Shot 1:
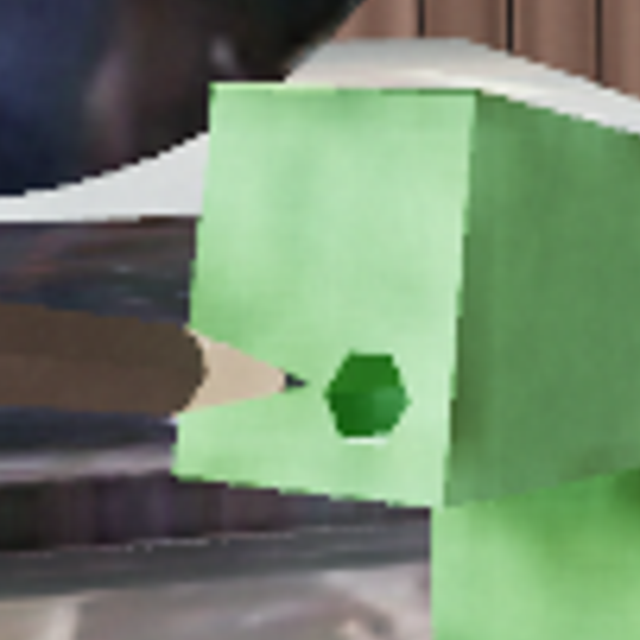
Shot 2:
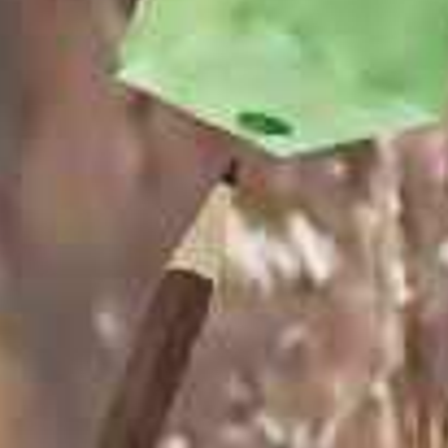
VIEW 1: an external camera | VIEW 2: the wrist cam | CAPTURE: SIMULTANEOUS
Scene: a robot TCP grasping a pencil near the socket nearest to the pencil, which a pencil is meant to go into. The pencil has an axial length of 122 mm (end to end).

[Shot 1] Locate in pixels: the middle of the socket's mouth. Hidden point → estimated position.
[366, 397]
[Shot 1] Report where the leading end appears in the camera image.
[304, 383]
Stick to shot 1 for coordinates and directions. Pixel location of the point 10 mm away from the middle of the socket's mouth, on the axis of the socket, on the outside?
[302, 402]
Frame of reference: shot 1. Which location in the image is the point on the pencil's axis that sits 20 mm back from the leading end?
[137, 367]
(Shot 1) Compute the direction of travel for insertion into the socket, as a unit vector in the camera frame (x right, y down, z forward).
[0.37, 0.19, 0.91]
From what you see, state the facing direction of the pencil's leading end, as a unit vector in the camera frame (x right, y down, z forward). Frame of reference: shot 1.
[0.43, 0.27, 0.86]
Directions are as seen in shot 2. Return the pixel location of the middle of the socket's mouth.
[263, 124]
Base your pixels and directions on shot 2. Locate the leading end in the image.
[236, 158]
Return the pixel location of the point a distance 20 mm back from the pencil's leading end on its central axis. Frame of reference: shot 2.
[179, 308]
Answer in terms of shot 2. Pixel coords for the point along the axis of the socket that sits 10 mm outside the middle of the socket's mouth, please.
[239, 197]
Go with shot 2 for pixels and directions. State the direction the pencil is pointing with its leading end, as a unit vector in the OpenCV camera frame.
[0.34, -0.89, 0.30]
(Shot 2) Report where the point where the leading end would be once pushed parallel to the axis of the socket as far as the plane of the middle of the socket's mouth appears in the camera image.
[251, 114]
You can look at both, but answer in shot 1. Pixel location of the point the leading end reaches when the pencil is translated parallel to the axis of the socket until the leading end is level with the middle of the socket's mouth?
[342, 381]
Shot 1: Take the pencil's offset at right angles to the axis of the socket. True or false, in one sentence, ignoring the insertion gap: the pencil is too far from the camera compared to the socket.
True, it is too far from the camera.
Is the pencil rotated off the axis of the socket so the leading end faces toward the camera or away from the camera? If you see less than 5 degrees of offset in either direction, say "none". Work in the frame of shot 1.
none
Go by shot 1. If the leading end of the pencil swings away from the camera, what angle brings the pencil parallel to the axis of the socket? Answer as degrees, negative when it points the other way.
4
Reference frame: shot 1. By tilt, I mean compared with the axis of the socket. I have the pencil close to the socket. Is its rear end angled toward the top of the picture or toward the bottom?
Top
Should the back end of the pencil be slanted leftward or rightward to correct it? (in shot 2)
It should be slanted rightward.
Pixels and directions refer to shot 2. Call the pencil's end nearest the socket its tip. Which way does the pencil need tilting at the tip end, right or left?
Left
